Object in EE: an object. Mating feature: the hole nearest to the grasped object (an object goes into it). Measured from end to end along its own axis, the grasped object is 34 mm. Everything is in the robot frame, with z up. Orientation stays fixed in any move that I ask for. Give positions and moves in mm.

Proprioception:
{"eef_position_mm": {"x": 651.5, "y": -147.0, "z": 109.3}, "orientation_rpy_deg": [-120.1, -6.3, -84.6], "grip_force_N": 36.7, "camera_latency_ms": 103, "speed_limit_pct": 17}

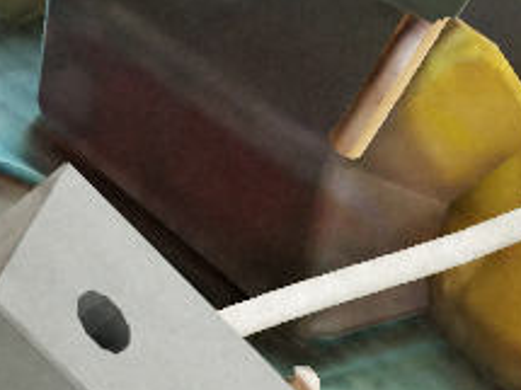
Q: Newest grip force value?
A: 36.7 N
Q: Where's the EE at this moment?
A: {"x": 651.5, "y": -147.0, "z": 109.3}
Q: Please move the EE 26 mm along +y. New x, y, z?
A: {"x": 651.5, "y": -121.0, "z": 109.3}
